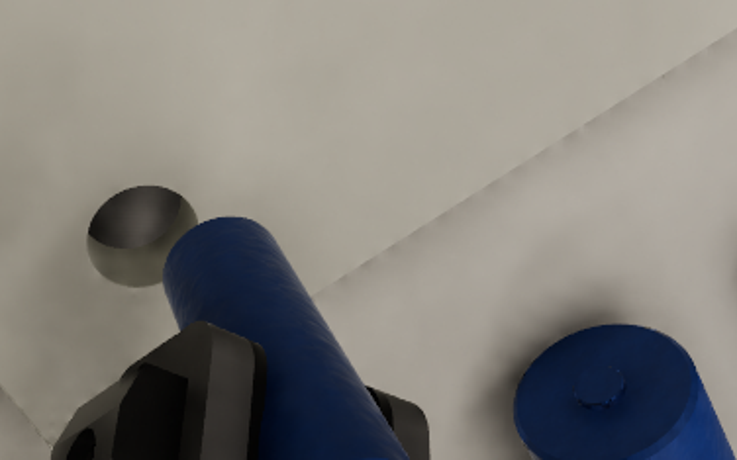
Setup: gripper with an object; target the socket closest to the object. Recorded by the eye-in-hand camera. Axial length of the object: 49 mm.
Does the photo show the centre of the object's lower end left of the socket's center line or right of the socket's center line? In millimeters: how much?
8 mm right
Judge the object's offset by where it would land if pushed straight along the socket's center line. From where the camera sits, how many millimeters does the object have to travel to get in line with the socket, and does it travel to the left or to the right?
8 mm, to the left
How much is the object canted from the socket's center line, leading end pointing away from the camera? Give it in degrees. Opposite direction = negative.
-1
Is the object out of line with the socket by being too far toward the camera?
Yes
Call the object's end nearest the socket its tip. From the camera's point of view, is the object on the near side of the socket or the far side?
The near side.
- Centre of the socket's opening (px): [143, 237]
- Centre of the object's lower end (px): [221, 269]
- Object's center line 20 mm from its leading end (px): [265, 356]
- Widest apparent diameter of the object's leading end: 123 px
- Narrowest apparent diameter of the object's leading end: 103 px
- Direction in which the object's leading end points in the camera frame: [-0.26, -0.34, 0.91]
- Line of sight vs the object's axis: 33°
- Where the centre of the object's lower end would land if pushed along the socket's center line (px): [183, 190]
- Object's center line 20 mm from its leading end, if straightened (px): [263, 354]
